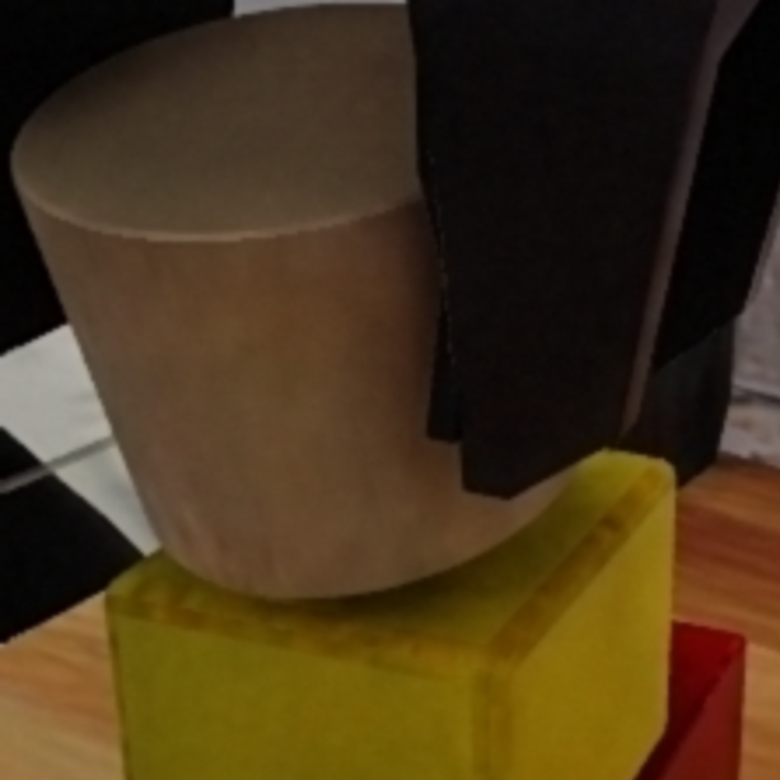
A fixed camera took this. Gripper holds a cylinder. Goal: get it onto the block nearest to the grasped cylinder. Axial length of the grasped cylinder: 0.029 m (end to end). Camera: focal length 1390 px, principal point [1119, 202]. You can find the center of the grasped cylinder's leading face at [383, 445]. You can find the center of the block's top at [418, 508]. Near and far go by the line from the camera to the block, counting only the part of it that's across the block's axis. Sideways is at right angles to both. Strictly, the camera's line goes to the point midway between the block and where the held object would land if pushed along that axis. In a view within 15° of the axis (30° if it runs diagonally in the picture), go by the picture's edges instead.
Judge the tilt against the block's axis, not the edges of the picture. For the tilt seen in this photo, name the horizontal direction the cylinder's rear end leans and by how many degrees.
Left, 7°
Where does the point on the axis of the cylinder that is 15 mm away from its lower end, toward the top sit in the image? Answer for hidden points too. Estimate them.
[341, 281]
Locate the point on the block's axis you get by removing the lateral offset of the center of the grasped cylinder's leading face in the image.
[414, 429]
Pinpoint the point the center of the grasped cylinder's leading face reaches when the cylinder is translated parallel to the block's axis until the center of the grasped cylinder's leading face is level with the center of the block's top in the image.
[388, 526]
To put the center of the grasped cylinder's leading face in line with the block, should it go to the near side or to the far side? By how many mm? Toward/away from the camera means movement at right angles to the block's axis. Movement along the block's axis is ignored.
1.9 mm to the far side
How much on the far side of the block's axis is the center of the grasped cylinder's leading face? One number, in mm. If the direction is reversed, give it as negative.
-1.9
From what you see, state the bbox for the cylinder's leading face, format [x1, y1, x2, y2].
[147, 321, 595, 604]
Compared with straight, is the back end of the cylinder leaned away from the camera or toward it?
Toward the camera
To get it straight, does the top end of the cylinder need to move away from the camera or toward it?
Away
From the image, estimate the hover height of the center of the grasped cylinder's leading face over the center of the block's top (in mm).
6.9
